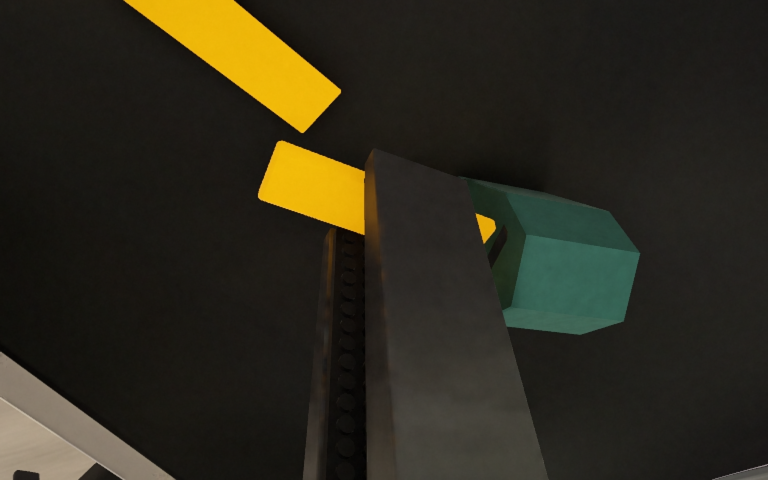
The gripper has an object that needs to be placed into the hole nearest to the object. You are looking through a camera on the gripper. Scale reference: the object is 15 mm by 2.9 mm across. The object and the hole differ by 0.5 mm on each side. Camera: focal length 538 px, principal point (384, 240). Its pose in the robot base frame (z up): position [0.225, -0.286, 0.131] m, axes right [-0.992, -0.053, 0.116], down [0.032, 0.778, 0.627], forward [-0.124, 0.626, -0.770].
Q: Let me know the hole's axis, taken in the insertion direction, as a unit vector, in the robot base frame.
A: [-0.97, 0.22, 0.00]
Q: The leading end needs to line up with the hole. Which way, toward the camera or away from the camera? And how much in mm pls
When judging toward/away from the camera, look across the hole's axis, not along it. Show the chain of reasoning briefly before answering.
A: Leading end at (479, 247), hole at (491, 258)
Gap along the axis ≈ 3.5 mm
Pushed straight in, it lands at (493, 249)
Its miss has a component of 0.4 px toward the camera
Scale that way ≈ 1.95 px/mm
Offset = 0.4 / 1.95 = 0.2 mm
So: 0.2 mm away
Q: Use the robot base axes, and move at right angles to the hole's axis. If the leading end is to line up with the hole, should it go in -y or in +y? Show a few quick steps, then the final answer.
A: Move down in the image ≈ 2.2 mm, along [0.18, 0.78, 0.60]
Move away from the camera ≈ 0.2 mm, along [0.13, 0.58, -0.80]
y: 2.2 × 0.78 + 0.2 × 0.58 = 1.8 mm
So: +y
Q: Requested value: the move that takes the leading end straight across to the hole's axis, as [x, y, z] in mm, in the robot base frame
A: [0.4, 1.9, 1.2]
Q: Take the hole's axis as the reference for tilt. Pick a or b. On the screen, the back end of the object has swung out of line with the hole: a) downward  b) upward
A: b
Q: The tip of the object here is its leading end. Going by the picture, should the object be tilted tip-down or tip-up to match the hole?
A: tip-up
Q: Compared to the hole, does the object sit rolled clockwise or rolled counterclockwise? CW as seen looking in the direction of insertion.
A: clockwise
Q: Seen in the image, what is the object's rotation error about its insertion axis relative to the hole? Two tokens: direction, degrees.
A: clockwise 7
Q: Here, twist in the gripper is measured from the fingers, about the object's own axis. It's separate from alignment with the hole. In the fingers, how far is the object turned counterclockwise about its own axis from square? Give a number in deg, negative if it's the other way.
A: 2
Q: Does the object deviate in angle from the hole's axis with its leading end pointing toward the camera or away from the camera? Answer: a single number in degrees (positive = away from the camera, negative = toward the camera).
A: 1
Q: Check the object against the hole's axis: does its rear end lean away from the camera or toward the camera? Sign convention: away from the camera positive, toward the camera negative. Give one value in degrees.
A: -1
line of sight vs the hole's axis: 63 deg
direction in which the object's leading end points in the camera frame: [0.91, 0.31, 0.28]
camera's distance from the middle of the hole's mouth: 12.9 cm
